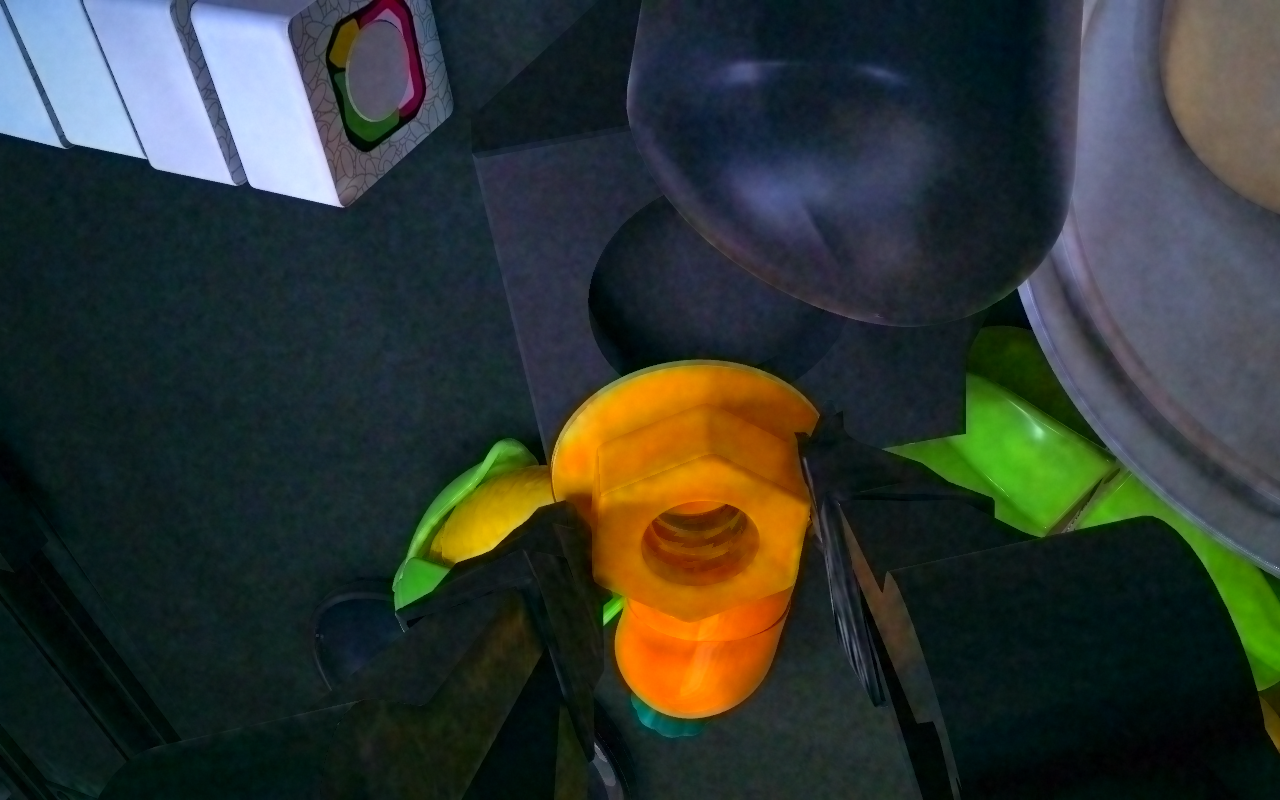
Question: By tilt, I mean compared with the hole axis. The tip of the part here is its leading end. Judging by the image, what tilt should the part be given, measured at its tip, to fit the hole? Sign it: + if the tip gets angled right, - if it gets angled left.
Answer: -4°
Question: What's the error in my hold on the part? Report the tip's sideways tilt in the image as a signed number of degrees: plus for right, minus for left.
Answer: 4°
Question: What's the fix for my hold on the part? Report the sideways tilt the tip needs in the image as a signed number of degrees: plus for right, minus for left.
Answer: -4°
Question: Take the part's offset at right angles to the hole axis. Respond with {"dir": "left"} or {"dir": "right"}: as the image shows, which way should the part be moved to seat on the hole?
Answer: {"dir": "right"}
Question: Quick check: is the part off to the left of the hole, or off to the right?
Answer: It's off to the left.
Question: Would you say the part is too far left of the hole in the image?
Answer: Yes
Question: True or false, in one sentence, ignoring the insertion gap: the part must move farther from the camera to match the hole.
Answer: False, it must not move farther from the camera.
